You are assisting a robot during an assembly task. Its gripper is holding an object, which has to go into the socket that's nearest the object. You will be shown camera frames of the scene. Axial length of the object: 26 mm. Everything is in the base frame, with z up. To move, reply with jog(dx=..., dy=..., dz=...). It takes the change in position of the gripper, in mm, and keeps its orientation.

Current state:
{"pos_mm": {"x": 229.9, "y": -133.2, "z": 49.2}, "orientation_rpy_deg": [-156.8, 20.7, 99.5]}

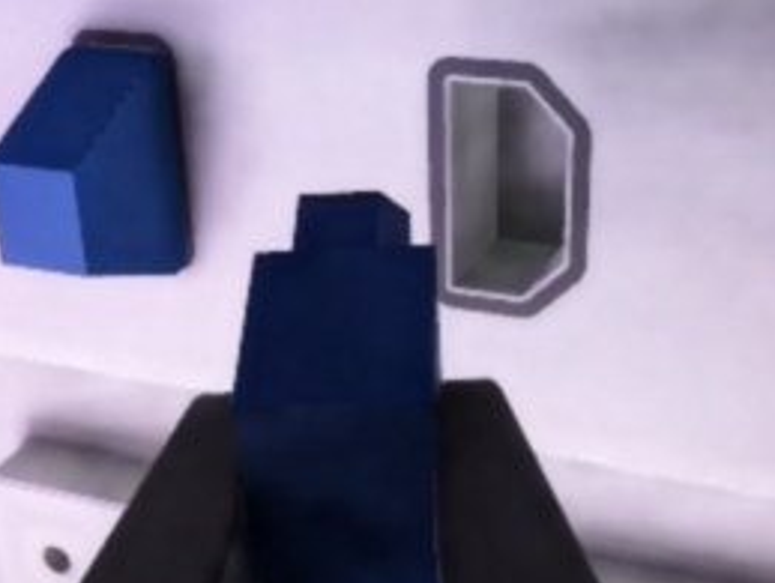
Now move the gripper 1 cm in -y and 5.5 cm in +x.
jog(dx=55.0, dy=-10.0, dz=0.0)
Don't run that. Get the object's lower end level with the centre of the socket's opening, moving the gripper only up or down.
jog(dx=0.0, dy=0.0, dz=-19.9)
